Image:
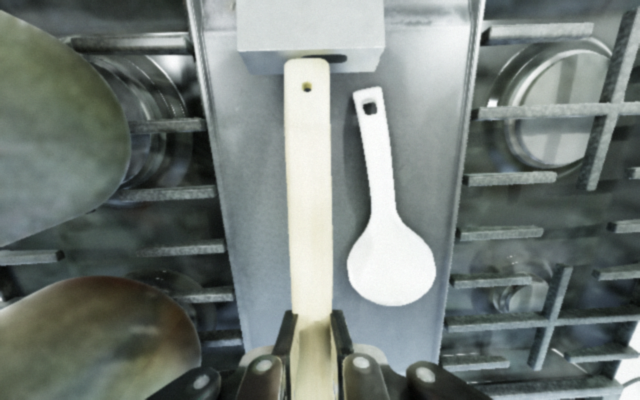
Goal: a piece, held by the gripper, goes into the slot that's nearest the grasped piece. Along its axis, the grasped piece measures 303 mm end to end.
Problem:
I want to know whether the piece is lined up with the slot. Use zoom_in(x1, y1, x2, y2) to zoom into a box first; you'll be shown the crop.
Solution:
zoom_in(200, 40, 390, 230)
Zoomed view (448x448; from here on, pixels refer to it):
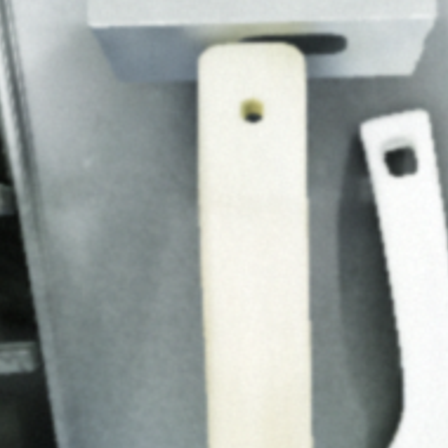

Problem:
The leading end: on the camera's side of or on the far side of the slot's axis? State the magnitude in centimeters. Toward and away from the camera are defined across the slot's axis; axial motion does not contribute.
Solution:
0.11 cm to the camera's side
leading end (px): (251, 51)
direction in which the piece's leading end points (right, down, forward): [-0.04, -0.99, 0.12]
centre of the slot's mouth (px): (292, 45)

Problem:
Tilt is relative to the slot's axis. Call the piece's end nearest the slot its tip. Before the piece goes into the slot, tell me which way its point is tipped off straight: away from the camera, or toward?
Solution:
Away

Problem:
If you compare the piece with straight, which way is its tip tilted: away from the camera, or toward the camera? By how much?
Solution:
Away from the camera, 5 degrees
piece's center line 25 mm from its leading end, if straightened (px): (254, 150)
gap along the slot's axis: 0.20 cm
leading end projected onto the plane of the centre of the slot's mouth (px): (250, 43)
